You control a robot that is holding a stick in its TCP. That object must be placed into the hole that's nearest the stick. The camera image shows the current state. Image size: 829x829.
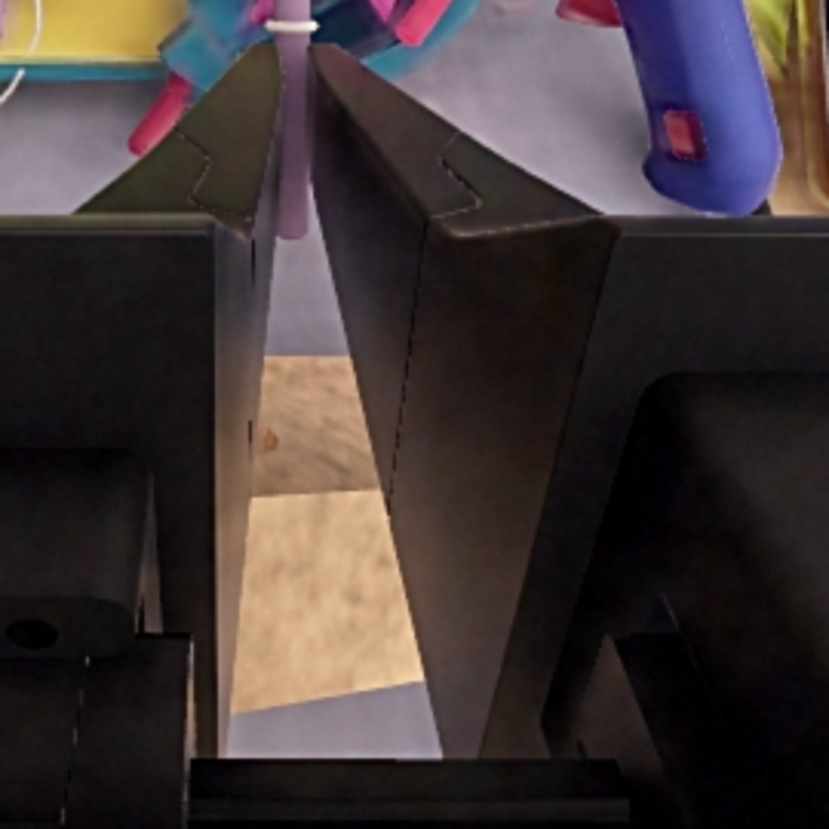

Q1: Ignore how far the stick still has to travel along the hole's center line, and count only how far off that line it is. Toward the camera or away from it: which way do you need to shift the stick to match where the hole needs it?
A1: Toward
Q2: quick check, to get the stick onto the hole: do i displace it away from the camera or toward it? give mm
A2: toward the camera, 6 mm
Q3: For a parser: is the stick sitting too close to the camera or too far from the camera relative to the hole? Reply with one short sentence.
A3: It is too far from the camera.
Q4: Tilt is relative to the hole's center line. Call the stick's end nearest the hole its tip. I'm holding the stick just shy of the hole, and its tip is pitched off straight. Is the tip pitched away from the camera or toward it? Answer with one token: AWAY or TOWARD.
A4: AWAY
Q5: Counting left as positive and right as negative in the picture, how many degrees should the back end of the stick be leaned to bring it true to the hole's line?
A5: -10.5°
